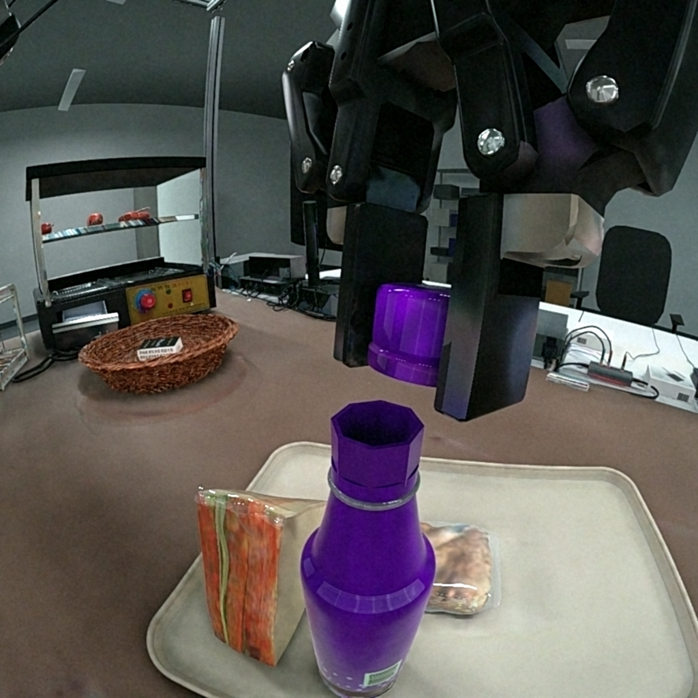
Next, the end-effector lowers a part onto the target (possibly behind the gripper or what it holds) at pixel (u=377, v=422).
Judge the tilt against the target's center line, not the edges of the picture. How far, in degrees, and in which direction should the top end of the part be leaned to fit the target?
3° to the left

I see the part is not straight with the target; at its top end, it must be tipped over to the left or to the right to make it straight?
It must be tipped to the left.

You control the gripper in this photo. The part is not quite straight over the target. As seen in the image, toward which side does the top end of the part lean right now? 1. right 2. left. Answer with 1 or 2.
1

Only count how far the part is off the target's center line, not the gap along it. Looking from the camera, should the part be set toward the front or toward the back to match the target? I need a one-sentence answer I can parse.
It should be set toward the back.

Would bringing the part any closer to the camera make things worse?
Yes

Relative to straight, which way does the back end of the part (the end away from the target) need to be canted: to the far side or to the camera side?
Camera side

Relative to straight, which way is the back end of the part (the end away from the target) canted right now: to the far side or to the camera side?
Far side

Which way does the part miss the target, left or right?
right

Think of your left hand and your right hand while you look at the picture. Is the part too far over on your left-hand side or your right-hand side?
It's too far over on the right-hand side.

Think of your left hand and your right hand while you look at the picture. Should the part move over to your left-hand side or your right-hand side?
It should move over to the left-hand side.
